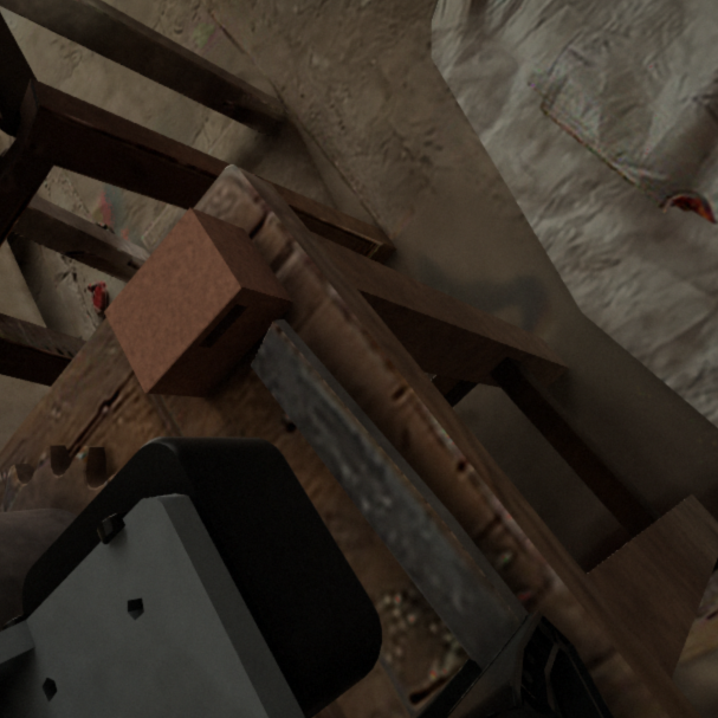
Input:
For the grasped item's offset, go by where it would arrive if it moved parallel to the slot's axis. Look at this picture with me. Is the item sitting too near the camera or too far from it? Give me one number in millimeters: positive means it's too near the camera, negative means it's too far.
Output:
+1.4 mm
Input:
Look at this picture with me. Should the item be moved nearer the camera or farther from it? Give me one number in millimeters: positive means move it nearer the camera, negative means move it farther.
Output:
-1.4 mm
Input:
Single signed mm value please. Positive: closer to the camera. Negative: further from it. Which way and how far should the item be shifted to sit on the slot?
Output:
-1.4
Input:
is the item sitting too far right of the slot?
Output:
yes
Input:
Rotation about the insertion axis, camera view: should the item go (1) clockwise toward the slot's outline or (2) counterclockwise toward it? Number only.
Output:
1
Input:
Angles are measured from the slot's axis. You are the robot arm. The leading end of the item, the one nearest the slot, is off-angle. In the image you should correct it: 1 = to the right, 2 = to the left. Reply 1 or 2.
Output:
1
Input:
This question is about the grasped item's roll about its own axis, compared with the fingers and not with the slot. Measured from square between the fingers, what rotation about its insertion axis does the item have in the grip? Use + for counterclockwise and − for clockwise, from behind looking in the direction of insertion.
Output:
14°
